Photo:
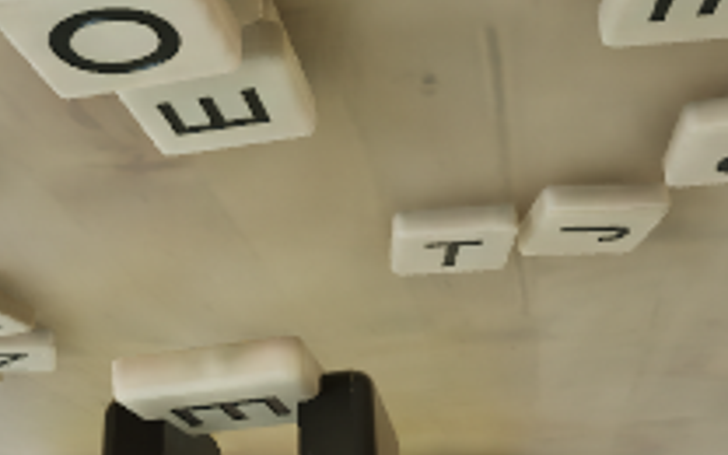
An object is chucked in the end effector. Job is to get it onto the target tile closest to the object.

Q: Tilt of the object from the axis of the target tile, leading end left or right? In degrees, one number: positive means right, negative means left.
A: -1
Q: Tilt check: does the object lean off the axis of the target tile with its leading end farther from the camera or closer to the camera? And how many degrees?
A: 1 degree farther
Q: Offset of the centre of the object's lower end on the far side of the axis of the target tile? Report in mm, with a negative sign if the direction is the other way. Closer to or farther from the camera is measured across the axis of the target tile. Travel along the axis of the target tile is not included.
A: 0
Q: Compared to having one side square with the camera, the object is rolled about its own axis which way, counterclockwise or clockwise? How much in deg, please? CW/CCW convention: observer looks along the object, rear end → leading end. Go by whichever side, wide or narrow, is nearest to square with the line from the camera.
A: 14 degrees counterclockwise
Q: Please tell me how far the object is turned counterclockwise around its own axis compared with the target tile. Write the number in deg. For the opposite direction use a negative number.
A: 0
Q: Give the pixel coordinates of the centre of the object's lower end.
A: x=227, y=370
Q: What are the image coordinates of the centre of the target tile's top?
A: x=217, y=112
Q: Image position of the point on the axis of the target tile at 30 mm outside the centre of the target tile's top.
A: x=225, y=376
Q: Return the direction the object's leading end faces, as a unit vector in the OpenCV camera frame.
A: [-0.06, -0.96, 0.28]
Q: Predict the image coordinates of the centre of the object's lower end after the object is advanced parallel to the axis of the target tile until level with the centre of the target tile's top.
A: x=219, y=111
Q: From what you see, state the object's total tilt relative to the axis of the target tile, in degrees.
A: 2
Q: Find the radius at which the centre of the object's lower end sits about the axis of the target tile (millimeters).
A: 0
